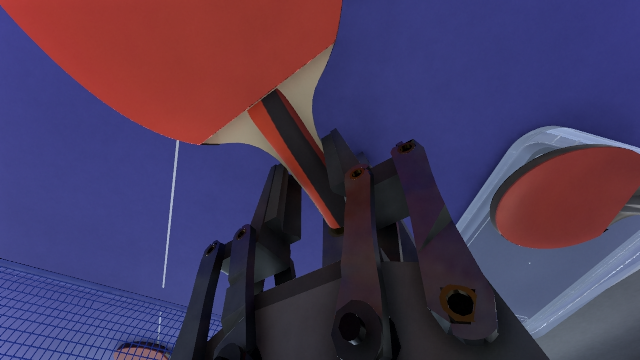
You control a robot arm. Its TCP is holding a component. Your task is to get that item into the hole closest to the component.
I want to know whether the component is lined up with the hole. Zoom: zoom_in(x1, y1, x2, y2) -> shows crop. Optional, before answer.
zoom_in(230, 100, 410, 280)
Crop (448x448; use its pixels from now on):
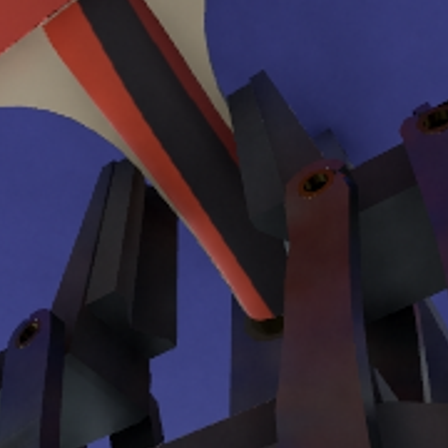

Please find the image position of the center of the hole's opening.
(298, 295)

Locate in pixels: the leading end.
(291, 285)

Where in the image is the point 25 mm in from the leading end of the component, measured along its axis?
(251, 230)

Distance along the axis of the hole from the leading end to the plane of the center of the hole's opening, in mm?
4.8 mm

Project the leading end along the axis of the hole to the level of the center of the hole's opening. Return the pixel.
(298, 295)

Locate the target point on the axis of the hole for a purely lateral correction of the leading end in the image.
(291, 285)

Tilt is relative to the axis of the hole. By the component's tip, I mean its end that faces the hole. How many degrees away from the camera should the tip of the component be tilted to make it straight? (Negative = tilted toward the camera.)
-4°

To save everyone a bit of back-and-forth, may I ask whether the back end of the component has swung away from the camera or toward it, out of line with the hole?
Toward
